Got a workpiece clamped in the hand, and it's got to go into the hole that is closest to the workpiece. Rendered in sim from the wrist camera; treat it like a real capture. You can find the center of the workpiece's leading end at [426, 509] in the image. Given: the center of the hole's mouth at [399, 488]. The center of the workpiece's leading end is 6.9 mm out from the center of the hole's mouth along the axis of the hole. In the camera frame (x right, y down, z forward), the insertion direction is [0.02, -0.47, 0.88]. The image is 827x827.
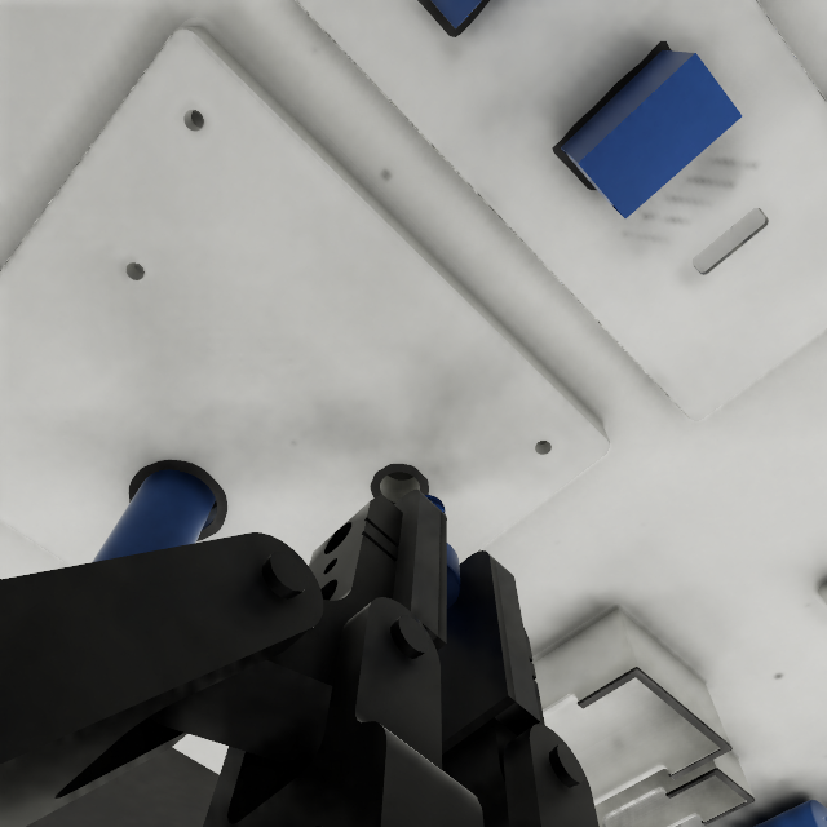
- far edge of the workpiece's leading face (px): [425, 526]
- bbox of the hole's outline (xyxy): [379, 472, 420, 505]
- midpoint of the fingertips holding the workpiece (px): [423, 583]
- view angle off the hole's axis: 34 deg
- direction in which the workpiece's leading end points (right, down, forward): [0.02, -0.37, 0.93]
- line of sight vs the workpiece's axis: 29 deg
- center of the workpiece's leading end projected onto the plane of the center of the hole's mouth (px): [426, 491]
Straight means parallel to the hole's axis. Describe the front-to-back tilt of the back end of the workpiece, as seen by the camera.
Leaning toward the camera
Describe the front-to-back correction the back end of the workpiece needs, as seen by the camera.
Leaning away from the camera
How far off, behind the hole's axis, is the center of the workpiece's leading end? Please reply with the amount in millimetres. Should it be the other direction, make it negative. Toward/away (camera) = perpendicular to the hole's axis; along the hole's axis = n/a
0
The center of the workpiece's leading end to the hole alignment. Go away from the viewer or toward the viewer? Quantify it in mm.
0 mm
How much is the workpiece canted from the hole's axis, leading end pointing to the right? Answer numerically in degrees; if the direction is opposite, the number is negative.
0
